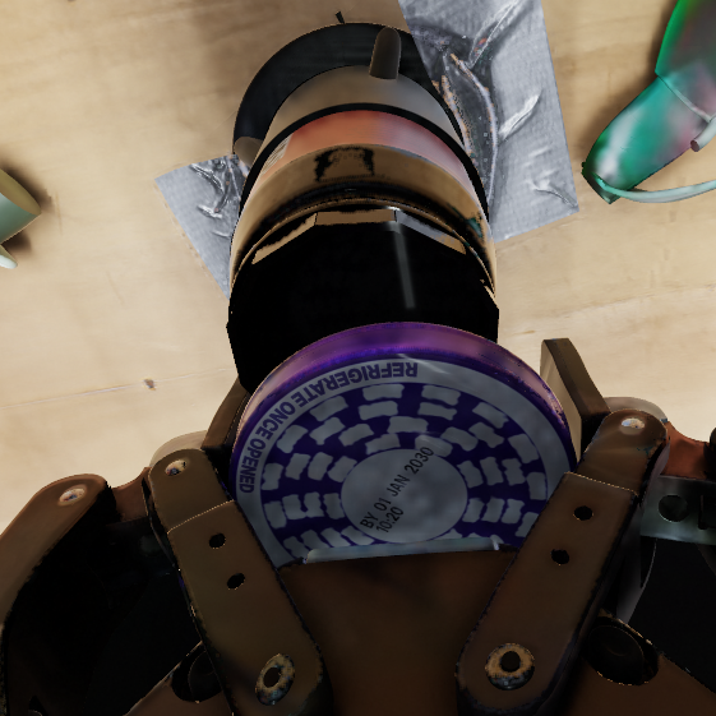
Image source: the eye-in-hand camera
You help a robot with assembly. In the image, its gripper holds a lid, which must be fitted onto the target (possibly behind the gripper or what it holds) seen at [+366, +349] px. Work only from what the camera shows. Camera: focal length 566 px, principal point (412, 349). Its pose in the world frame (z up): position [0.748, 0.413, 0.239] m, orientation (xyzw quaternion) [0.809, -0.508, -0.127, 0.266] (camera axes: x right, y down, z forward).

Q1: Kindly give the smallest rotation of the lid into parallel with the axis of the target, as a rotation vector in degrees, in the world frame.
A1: [5, -3, 0]
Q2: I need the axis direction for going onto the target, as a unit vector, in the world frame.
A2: [0.00, 0.00, -1.00]
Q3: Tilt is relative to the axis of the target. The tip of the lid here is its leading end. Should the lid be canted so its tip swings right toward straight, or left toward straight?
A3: Left
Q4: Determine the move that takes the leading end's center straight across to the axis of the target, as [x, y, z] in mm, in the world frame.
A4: [9.6, 12.7, 0.0]
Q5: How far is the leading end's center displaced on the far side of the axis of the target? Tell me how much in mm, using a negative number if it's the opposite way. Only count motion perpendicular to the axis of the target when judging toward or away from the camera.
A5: 14.3
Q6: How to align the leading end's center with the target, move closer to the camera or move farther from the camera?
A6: closer
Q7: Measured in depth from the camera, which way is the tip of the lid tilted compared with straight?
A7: Away from the camera
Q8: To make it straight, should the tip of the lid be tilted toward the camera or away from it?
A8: The tip should be tilted 5° toward the camera.
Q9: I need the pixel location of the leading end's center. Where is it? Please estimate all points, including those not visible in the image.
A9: (404, 470)
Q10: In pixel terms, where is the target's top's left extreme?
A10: (229, 354)
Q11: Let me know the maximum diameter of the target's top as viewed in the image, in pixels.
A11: 270
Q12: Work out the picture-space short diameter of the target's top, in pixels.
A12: 225
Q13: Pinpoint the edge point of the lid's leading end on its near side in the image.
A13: (402, 320)
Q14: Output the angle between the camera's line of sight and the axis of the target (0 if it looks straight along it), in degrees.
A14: 34
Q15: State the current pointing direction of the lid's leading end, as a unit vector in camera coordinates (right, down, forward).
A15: [-0.01, -0.48, 0.88]
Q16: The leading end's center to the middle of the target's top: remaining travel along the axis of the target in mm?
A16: 22.8 mm
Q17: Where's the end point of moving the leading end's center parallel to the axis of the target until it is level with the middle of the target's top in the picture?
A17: (399, 398)
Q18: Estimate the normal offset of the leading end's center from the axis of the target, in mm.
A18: 15.9
